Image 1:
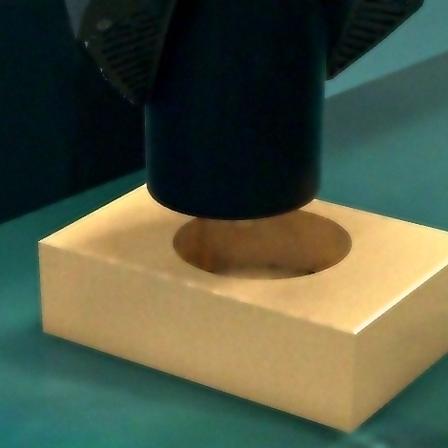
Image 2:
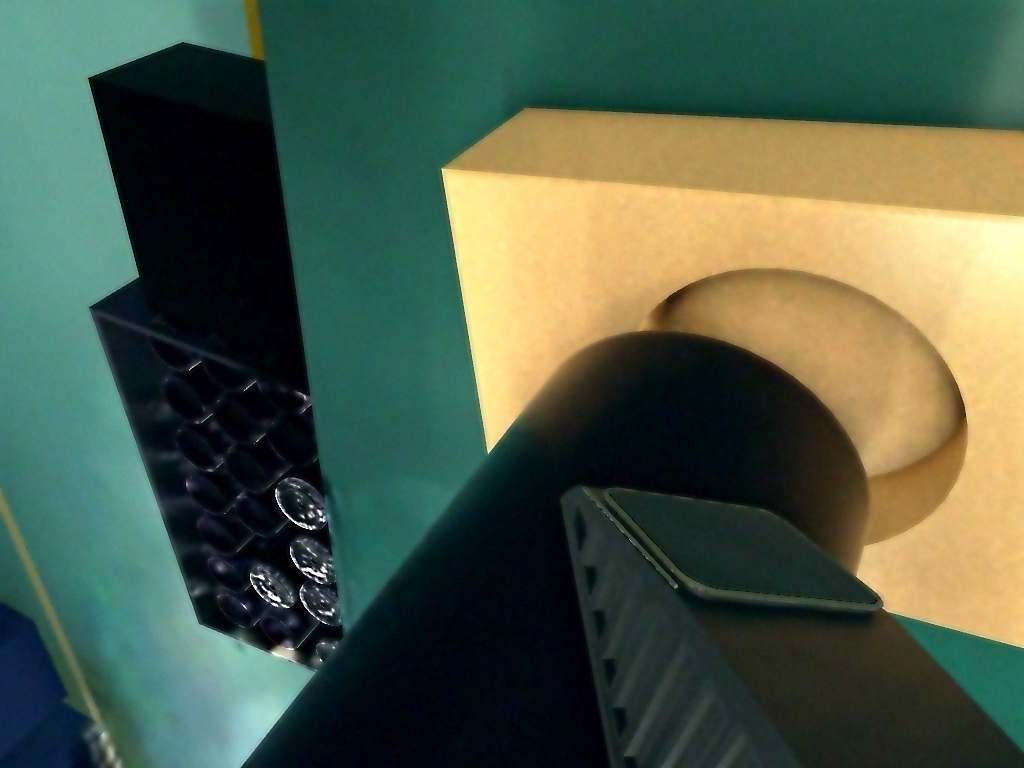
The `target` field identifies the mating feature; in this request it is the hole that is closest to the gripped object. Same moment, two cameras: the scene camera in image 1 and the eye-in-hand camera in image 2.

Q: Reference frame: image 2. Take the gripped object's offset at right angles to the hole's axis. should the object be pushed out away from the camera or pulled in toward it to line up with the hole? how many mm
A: pulled in toward the camera, 4.9 mm
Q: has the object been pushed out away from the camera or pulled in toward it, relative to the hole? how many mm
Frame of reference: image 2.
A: pushed out away from the camera, 4.9 mm
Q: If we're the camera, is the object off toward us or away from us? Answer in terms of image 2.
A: away from us
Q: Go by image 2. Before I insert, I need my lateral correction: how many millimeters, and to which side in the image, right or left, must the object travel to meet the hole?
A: 9.9 mm, right
